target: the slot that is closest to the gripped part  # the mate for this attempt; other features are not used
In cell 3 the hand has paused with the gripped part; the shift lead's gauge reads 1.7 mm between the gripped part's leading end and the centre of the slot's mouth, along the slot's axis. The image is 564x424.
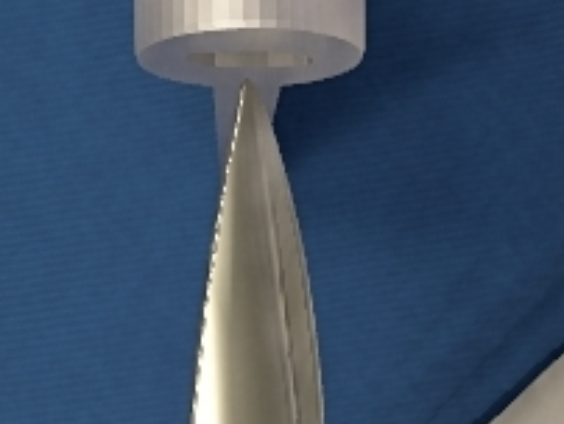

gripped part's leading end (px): (250, 81)
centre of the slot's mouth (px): (249, 59)
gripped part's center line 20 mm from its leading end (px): (253, 336)
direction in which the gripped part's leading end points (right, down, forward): [-0.01, -1.00, 0.08]
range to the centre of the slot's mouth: 16.2 cm
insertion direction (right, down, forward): [-0.01, -1.00, -0.03]
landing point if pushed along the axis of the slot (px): (250, 59)
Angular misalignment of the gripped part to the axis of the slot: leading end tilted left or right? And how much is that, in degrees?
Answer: 0°
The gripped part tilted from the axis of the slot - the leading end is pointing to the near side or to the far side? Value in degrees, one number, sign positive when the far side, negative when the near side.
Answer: +6
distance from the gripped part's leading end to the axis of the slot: 0.0 mm
